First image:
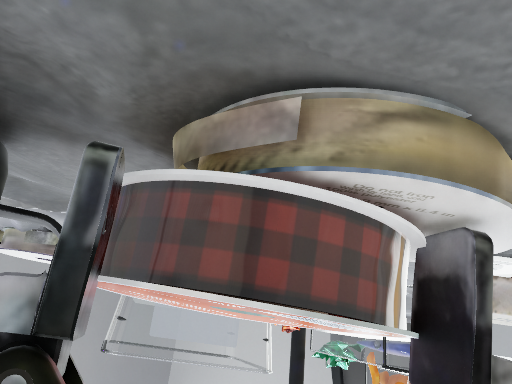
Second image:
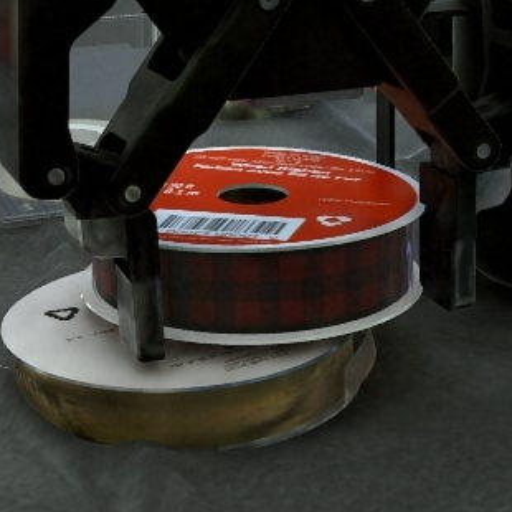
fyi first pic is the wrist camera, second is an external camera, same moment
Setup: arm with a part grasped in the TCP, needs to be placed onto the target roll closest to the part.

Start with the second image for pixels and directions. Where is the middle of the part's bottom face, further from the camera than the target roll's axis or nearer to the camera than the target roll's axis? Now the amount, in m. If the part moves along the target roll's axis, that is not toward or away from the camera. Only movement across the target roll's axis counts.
Further, 0.0099 m
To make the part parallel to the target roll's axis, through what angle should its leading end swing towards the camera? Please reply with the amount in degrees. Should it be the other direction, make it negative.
-1
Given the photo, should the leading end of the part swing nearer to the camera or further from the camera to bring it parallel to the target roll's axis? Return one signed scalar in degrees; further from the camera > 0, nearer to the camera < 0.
1
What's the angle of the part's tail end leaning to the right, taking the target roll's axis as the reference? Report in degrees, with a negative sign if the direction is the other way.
1
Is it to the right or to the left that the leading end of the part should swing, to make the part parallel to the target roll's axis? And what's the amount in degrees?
Right, 1°
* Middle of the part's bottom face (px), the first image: [257, 229]
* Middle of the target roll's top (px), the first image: [295, 224]
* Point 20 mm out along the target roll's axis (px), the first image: [288, 290]
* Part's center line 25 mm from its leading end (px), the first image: [244, 309]
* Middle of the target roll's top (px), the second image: [229, 300]
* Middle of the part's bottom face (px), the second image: [253, 280]
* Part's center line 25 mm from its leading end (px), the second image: [252, 197]
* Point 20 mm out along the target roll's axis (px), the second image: [225, 233]
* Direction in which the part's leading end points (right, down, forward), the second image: [-0.01, 0.91, 0.41]
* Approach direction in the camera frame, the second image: [0.01, 0.91, 0.42]
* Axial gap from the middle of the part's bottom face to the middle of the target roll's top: 0.0021 m
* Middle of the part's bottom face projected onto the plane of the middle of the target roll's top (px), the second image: [254, 287]
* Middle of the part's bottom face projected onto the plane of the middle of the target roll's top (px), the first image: [258, 222]
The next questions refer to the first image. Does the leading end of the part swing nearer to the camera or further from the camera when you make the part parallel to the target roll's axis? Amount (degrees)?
0°
